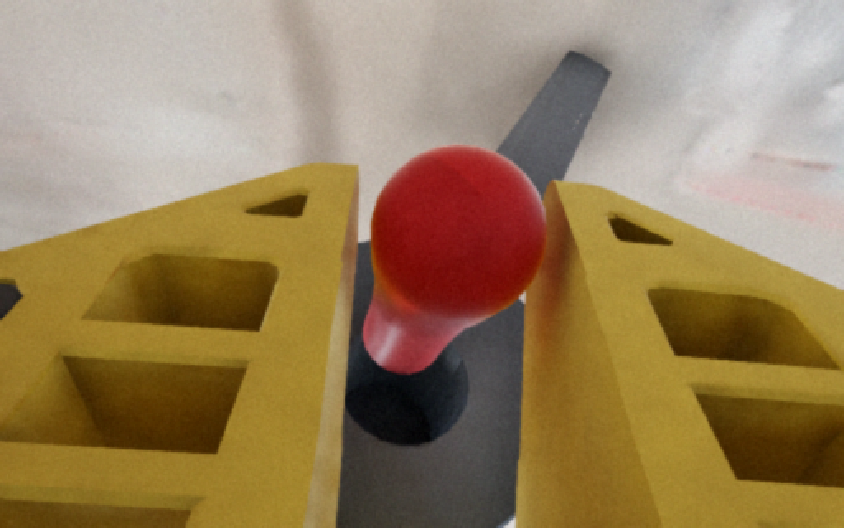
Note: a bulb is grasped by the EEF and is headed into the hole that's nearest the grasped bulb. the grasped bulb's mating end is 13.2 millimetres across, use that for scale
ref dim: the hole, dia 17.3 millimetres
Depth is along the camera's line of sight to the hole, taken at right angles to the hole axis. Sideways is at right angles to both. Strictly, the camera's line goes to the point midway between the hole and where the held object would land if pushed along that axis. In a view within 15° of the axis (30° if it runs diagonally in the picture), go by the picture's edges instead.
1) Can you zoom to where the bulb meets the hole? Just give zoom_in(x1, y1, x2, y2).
zoom_in(70, 38, 560, 528)
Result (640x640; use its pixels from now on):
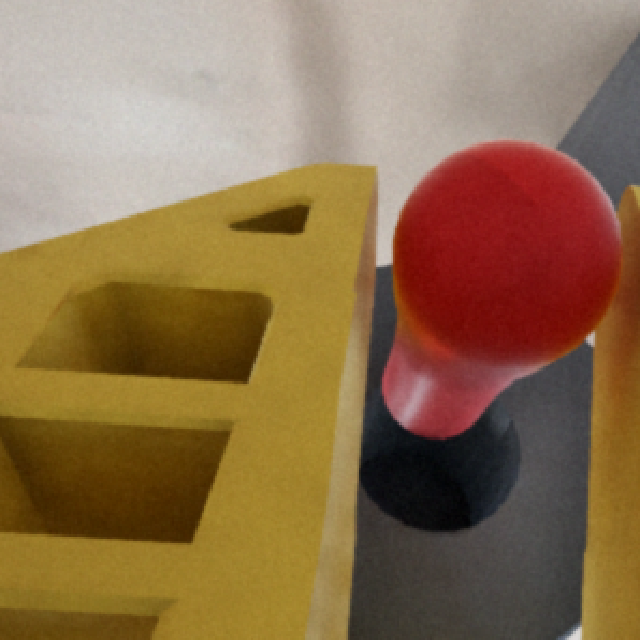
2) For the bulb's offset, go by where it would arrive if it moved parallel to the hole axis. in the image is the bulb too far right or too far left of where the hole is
too far left
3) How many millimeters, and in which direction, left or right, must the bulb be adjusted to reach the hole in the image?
2.6 mm, right
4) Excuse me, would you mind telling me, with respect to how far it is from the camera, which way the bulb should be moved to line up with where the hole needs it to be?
Nearer the camera
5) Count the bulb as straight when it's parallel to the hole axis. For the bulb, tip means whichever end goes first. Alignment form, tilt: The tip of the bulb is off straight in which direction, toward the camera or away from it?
The tip is off straight by 8.3° away from the camera.
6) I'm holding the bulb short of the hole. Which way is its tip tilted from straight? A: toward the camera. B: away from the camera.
B
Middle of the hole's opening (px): (437, 447)
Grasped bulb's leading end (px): (434, 388)
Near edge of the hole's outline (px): (403, 524)
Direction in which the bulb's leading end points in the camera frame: [-0.17, 0.36, 0.92]
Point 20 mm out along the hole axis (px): (478, 361)
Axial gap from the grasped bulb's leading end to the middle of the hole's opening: 5.5 mm
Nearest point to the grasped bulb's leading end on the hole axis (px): (447, 426)
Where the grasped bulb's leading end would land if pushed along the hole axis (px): (425, 410)
